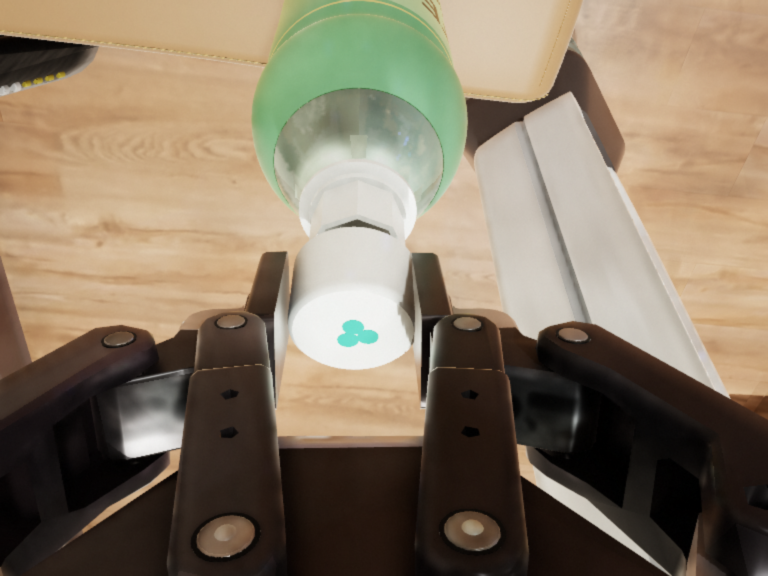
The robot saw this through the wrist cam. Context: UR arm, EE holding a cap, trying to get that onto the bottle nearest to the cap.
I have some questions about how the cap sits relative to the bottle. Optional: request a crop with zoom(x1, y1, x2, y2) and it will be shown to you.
zoom(260, 120, 490, 350)
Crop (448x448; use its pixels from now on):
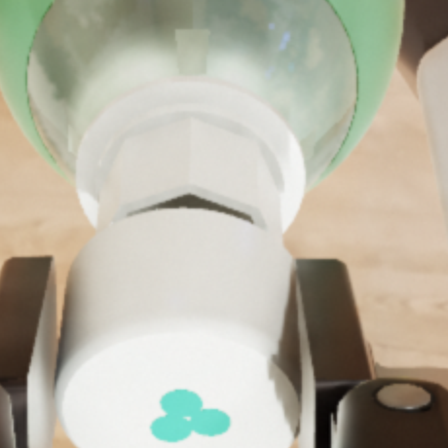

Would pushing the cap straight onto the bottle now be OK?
Not yet. Swing the cap's rear end 6 degrees towards the camera, pivoting on its leading end. Then push it straight on.

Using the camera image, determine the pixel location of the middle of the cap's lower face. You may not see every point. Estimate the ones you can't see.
[185, 298]

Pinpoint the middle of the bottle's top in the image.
[189, 263]

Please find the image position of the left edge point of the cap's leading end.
[65, 293]

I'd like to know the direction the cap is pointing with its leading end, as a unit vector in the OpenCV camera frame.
[0.00, -0.72, 0.69]

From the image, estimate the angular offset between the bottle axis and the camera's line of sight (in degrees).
38 degrees

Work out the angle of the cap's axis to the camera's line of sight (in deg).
45 degrees

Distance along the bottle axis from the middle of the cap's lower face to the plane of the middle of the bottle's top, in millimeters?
7 mm

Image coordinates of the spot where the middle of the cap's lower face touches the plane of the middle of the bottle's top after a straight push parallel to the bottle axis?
[186, 263]

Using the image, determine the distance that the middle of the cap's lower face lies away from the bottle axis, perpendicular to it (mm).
0 mm
